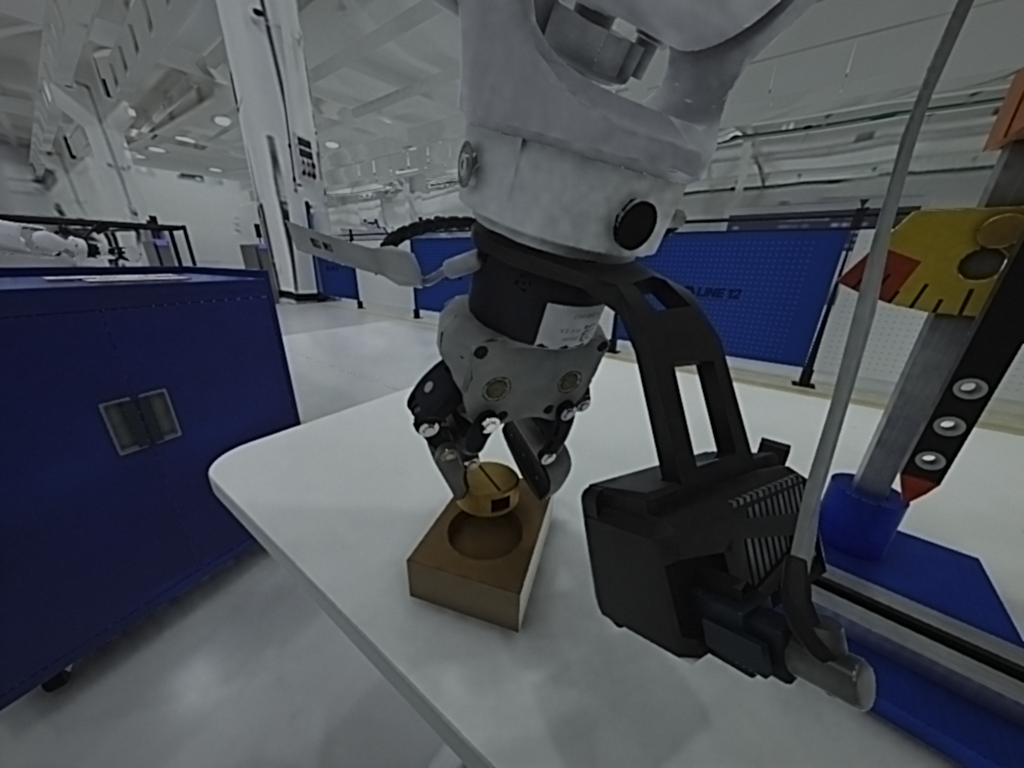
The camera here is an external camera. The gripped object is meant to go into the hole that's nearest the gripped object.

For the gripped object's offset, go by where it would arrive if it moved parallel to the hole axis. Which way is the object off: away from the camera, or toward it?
away
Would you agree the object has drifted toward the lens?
No
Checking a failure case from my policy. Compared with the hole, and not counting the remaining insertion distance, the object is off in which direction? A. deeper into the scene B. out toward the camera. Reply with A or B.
A
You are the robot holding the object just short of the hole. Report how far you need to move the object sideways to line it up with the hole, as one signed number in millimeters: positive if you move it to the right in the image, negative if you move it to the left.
-1.0 mm
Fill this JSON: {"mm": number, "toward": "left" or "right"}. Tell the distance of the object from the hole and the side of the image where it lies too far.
{"mm": 1.0, "toward": "right"}
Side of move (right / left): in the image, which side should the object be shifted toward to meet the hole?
Left
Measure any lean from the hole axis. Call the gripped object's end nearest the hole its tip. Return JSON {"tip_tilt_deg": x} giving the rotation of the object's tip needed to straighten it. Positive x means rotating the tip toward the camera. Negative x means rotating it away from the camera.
{"tip_tilt_deg": -4}
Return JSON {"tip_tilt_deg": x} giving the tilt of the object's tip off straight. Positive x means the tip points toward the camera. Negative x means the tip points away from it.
{"tip_tilt_deg": 4}
